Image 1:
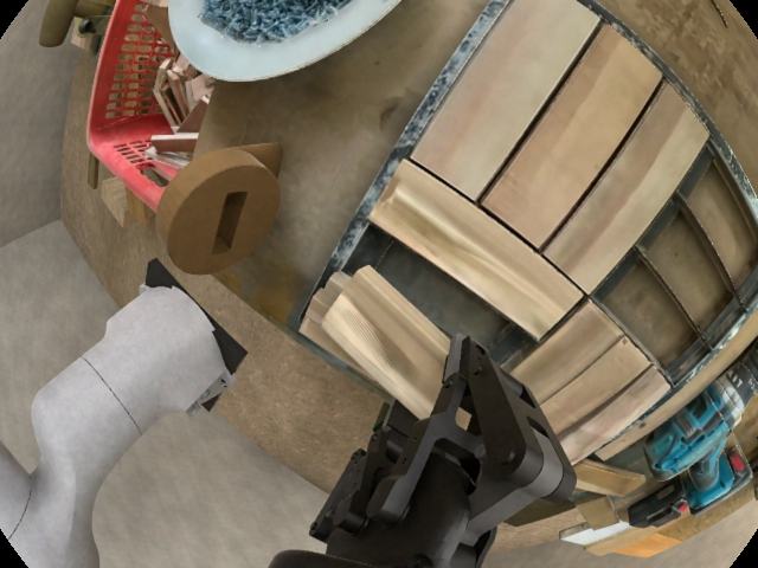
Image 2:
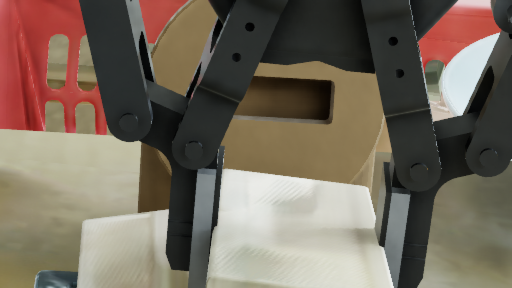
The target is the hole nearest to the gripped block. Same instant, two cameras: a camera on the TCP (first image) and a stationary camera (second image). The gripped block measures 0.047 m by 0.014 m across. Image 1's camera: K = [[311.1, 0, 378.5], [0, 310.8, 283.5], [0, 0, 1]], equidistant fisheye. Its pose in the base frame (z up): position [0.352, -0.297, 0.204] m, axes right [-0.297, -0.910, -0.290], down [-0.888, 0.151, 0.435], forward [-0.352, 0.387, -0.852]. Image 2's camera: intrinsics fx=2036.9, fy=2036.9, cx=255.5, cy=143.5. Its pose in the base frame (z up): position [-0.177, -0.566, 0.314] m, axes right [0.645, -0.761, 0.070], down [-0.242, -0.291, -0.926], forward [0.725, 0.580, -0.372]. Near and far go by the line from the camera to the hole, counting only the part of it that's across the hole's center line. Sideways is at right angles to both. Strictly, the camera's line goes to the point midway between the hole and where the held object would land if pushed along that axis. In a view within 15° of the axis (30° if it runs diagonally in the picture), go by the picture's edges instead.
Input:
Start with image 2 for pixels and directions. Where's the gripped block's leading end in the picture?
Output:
(292, 198)

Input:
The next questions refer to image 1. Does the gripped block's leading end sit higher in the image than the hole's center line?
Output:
Yes

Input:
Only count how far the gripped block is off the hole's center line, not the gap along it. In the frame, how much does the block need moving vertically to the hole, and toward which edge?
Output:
21 mm, toward the bottom edge

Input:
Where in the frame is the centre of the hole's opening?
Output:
(228, 224)

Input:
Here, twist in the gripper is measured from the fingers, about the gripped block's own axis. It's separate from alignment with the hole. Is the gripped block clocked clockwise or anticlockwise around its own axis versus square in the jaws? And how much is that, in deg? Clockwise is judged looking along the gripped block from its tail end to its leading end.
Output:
Clockwise, 1.6°

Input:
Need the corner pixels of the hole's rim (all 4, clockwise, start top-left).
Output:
(227, 192), (248, 191), (230, 250), (211, 255)

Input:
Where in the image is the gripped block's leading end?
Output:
(342, 296)

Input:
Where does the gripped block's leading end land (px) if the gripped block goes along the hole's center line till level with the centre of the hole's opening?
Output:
(259, 212)

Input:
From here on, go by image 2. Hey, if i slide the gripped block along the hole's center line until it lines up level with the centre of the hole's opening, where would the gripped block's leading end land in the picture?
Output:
(278, 166)

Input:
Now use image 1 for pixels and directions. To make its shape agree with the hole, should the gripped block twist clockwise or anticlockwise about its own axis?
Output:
Anticlockwise

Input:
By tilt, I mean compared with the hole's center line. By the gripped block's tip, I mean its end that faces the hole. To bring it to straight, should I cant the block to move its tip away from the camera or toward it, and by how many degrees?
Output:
Tip away from the camera, 4.1°

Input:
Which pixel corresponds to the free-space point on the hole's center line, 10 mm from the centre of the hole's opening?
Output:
(235, 233)

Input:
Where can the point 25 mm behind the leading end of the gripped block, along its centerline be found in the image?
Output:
(373, 326)

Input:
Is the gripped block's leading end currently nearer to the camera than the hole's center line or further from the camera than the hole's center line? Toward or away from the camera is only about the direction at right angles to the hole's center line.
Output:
Further

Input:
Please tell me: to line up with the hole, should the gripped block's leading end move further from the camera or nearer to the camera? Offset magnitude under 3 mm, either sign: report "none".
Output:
Nearer

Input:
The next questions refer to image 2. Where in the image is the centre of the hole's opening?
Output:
(265, 98)
